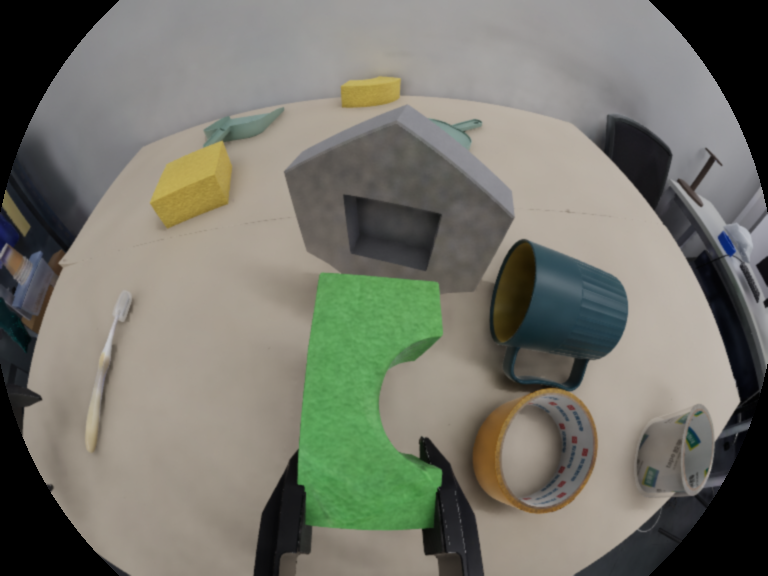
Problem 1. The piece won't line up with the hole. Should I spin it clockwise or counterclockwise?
Spin it 5.3° counterclockwise.
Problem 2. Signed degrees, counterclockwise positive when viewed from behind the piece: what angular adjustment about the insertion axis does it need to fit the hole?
+5.3
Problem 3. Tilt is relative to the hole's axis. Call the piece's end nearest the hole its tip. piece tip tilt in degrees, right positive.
-13.7
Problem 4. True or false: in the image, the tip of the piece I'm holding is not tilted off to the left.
False
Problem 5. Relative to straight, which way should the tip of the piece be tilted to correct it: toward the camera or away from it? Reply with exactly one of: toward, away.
away
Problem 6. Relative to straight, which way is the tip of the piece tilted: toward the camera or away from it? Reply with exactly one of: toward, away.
toward
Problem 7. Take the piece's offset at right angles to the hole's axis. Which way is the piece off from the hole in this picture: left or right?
right
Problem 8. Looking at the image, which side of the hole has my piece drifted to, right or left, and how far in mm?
Right, 4.2 mm
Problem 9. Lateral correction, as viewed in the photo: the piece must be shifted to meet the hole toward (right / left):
Left
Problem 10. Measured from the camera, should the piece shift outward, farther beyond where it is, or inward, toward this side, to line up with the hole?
Inward
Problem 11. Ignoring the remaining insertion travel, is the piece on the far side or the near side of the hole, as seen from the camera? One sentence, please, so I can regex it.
It is on the far side.
